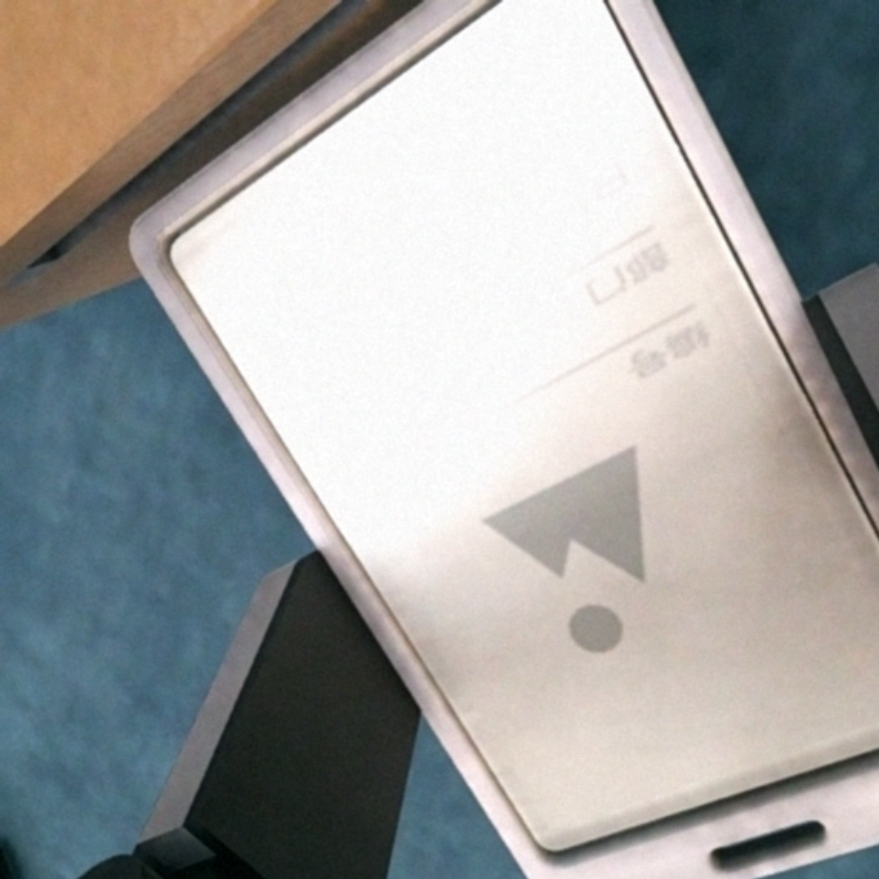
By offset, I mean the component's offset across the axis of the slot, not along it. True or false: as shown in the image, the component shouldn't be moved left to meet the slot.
False
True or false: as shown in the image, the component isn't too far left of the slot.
True
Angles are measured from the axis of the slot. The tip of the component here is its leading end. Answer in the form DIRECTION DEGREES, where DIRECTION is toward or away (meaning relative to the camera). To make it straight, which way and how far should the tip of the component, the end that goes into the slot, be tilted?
toward 3
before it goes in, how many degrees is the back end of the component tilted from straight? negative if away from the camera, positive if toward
+3°
